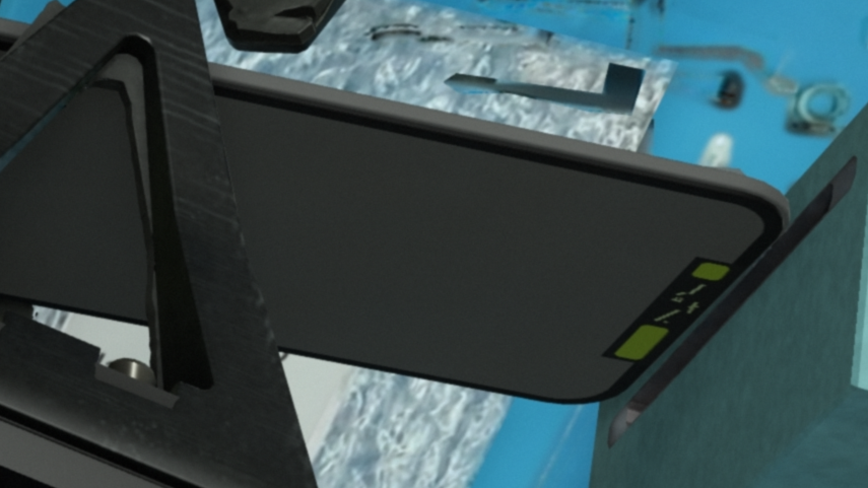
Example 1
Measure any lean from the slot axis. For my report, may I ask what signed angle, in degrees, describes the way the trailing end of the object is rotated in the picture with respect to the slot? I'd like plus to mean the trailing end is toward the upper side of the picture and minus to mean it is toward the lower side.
-4.6°
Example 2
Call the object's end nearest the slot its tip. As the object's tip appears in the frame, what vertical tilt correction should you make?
Tip tilted down
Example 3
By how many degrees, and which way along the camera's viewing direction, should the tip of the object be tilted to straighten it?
3.6° toward the camera
